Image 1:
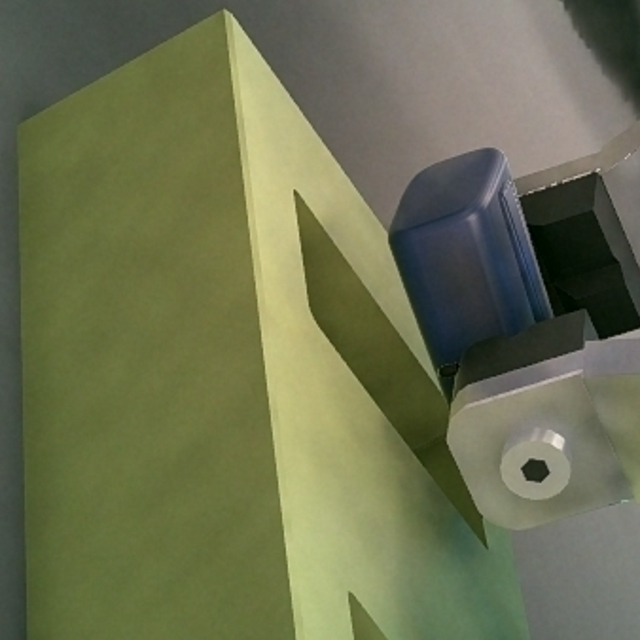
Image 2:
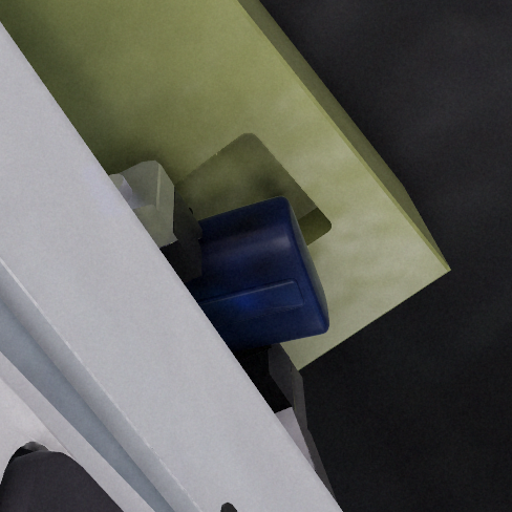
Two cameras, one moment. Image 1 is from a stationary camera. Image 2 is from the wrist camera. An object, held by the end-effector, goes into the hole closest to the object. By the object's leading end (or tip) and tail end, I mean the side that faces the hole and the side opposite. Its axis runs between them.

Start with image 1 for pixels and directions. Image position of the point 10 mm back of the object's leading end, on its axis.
[520, 325]
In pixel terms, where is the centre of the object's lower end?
[441, 346]
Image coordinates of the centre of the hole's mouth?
[390, 371]
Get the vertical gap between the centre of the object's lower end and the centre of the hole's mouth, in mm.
6.9 mm
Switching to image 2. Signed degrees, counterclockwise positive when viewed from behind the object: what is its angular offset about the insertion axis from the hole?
-15.9
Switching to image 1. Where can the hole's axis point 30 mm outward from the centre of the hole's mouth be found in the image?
[608, 254]
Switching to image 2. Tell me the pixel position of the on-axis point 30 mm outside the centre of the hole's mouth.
[235, 350]
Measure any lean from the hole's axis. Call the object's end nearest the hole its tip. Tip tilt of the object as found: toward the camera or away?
As found, the tip is tilted 5.1° away from the camera.
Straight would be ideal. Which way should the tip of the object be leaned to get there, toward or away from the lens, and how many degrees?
Toward the lens, 5.1°
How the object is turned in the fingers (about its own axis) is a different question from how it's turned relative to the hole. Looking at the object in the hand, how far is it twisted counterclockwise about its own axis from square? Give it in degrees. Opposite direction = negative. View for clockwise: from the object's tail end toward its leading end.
-9.1
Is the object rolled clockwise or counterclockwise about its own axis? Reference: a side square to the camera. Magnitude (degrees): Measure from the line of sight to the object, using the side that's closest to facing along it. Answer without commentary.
Counterclockwise, 23.6°
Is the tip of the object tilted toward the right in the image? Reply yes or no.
yes
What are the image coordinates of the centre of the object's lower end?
[207, 268]
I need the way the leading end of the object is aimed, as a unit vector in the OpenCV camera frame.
[0.03, -0.60, 0.80]
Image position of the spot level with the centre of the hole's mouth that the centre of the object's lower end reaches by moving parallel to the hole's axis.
[200, 245]
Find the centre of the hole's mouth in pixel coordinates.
[201, 244]
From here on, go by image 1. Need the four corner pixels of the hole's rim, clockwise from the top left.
[292, 184], [464, 422], [490, 559], [309, 315]
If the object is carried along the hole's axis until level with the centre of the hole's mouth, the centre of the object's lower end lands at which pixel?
[392, 372]
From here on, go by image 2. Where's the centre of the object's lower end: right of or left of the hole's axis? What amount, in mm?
Left, 0.3 mm
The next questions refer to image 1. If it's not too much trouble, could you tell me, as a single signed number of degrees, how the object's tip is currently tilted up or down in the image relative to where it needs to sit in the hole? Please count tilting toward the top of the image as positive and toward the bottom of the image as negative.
+13.3°
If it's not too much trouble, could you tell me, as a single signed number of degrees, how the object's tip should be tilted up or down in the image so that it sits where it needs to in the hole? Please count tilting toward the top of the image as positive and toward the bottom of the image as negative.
-13.3°
